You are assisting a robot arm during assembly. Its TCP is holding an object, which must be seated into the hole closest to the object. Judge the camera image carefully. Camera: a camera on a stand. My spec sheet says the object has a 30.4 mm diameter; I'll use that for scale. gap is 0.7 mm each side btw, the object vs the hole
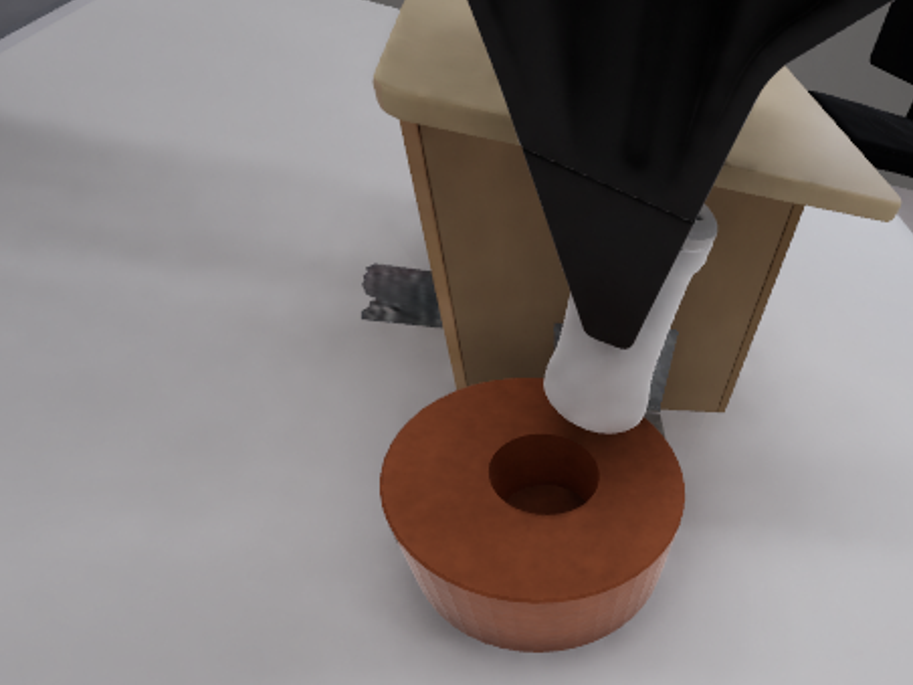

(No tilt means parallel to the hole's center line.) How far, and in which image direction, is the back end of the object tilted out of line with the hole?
9° to the right

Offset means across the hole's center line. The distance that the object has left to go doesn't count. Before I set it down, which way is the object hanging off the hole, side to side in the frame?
Right

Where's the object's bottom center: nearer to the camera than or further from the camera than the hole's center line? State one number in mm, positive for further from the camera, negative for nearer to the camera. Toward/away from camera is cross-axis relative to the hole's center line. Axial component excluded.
+17.6

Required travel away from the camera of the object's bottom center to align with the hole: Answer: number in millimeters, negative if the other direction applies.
-17.6
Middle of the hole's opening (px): (545, 472)
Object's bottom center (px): (595, 398)
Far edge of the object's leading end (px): (595, 366)
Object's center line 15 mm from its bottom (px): (607, 357)
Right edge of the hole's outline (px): (599, 476)
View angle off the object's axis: 51°
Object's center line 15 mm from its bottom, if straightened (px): (599, 355)
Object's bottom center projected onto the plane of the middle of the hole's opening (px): (591, 434)
